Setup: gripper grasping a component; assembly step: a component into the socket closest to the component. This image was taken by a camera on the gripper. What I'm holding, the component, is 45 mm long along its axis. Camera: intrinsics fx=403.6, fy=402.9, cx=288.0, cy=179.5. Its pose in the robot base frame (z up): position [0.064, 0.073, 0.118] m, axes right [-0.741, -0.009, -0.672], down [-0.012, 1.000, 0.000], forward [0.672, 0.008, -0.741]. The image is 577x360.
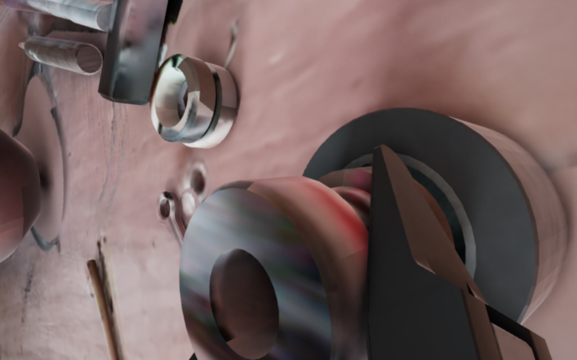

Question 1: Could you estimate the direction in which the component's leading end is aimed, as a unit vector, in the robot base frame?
[0.02, 0.00, -1.00]

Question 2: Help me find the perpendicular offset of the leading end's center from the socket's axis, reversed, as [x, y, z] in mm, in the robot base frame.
[-0.1, -0.4, 0.0]

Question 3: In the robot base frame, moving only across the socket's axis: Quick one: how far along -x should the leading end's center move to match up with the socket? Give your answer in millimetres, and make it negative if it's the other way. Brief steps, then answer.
Move down in the image ≈ -0.3 mm, along [-0.30, 0.95, 0.00]
Move farther from the camera ≈ -0.3 mm, along [0.95, 0.30, 0.00]
x: -0.3 × -0.3 + -0.3 × 0.95 = -0.2 mm
Answer: 0.2

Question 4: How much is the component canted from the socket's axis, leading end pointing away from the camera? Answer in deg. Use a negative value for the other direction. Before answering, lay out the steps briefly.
If it were straight, the component would be seen about 30° from end-on
It's seen about 29° from end-on
Its rear end leans 30 - 29 = 1° closer to the camera, so its leading end points farther from the camera
Answer: 1
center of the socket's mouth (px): (387, 238)
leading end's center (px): (382, 241)
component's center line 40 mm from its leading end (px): (257, 271)
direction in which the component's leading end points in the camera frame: [0.65, 0.00, 0.76]
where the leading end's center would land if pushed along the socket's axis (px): (386, 240)
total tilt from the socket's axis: 1 degree
